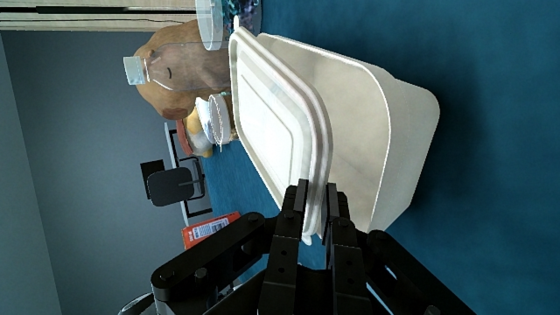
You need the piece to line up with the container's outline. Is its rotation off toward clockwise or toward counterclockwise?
It's off toward clockwise.
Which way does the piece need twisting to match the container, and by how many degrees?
Counterclockwise, 10°
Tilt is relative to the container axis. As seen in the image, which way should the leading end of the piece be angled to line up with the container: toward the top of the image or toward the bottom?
bottom
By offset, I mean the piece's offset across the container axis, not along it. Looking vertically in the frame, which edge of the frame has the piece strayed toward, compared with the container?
The top edge
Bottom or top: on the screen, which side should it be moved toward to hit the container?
bottom
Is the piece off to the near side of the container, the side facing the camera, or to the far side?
far
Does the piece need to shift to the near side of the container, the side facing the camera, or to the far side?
near
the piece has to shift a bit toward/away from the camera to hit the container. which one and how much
toward, 35 mm
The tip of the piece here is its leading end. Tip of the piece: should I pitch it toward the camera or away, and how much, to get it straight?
Away, 2°
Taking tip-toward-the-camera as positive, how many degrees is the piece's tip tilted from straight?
2 degrees
